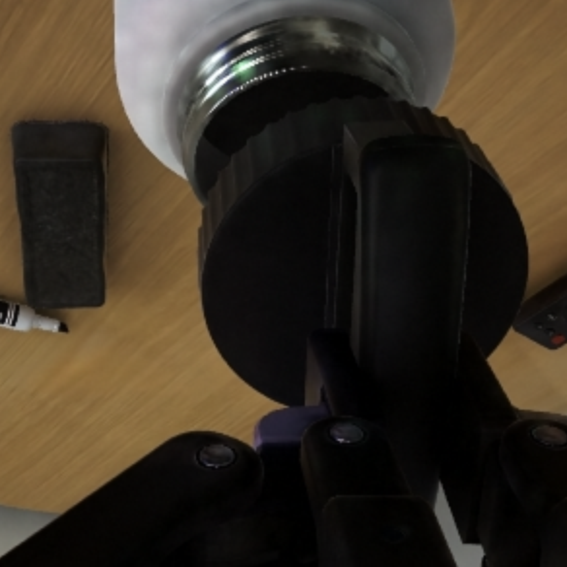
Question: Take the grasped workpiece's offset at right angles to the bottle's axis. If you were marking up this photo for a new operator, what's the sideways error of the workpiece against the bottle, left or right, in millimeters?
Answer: Right, 6.9 mm
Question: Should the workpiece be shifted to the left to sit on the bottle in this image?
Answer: Yes
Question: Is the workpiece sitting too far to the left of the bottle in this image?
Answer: No
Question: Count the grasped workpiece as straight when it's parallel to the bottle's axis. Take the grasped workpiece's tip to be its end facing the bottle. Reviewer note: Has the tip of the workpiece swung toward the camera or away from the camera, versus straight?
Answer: The tip has swung 19° away from the camera.
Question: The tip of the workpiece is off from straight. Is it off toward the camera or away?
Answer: away
